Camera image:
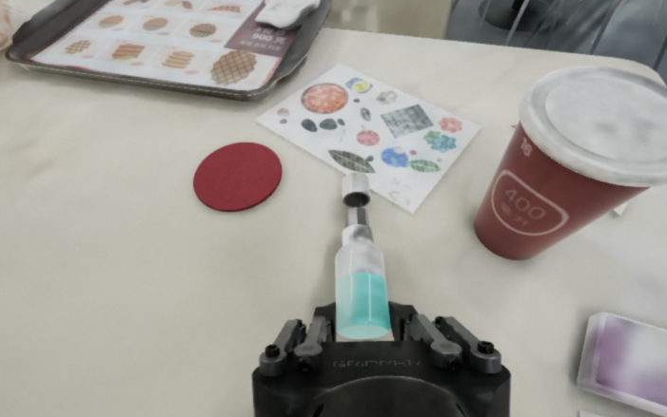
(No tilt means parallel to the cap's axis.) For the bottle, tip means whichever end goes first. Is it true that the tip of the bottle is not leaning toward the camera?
Yes
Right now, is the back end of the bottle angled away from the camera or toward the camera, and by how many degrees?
Toward the camera, 5 degrees
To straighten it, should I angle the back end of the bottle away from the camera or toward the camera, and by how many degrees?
Away from the camera, 5 degrees
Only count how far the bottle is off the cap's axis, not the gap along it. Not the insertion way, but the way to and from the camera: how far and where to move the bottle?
6.7 mm farther from the camera
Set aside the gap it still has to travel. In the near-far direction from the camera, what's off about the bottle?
It's too near the camera.
